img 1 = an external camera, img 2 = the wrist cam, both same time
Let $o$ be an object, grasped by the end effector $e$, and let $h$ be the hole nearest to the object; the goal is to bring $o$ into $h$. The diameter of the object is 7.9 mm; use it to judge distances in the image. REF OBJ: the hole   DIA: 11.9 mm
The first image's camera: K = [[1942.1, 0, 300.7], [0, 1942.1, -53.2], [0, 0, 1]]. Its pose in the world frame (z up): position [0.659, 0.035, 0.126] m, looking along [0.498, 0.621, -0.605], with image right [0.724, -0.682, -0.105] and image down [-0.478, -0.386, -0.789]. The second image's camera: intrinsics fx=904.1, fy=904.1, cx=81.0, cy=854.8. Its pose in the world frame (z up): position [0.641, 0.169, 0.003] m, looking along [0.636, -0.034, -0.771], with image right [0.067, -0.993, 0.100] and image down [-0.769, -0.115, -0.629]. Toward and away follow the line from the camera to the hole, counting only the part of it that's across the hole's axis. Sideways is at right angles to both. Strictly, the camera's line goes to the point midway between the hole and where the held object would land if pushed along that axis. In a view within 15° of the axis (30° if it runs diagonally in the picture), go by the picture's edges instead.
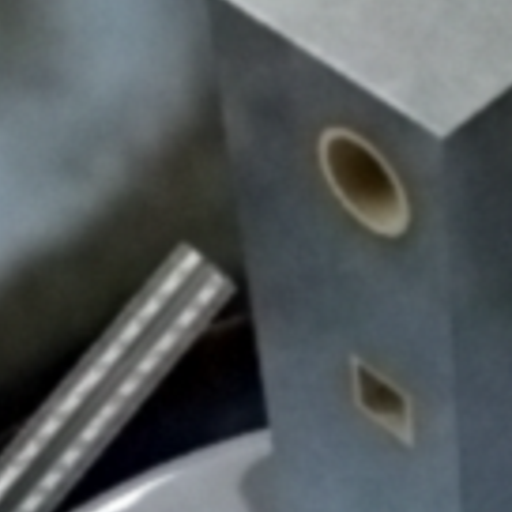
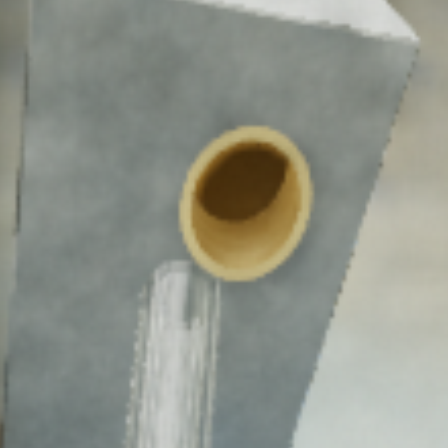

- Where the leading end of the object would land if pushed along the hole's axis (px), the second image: x=181, y=235
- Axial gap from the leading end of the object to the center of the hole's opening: 18.0 mm
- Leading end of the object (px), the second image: x=181, y=295
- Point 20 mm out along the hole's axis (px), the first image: x=230, y=282
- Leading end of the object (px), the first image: x=209, y=264
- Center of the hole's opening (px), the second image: x=245, y=207
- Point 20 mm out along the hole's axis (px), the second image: x=255, y=273
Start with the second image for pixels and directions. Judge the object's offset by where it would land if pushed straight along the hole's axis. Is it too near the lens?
No
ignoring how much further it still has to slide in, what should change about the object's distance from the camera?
make it closer
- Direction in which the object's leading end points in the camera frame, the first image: [0.64, -0.73, 0.23]
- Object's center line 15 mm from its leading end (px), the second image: x=170, y=415
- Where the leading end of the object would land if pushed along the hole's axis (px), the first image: x=326, y=177
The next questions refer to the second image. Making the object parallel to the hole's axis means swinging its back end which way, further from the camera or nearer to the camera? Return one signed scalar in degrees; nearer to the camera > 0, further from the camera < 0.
+21
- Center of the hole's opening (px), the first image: x=363, y=181
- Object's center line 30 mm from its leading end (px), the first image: x=28, y=480
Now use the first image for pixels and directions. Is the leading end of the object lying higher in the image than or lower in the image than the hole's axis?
Higher
